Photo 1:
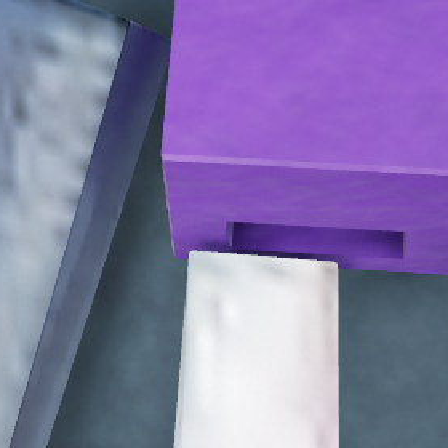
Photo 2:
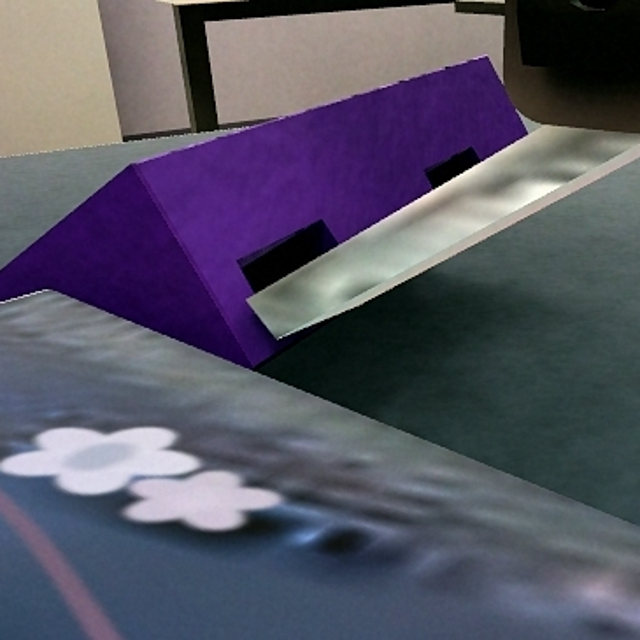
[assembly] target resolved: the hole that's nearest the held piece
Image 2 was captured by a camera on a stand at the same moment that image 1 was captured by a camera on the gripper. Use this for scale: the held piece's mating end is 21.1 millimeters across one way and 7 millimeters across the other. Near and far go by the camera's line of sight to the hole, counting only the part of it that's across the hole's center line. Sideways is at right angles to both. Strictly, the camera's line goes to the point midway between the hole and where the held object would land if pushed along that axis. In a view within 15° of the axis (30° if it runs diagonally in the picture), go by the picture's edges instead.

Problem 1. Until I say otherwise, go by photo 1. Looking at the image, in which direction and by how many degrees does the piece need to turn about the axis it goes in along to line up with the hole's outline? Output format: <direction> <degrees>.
counterclockwise 7
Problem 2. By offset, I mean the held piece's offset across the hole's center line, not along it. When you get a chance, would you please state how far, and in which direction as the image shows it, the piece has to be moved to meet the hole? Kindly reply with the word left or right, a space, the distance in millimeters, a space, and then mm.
right 6.9 mm
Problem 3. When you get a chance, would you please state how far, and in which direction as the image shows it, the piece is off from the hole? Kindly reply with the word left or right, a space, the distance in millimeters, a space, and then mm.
left 6.9 mm
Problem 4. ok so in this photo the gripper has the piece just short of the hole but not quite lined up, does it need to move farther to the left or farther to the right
farther to the right
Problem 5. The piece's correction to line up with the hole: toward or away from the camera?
Toward
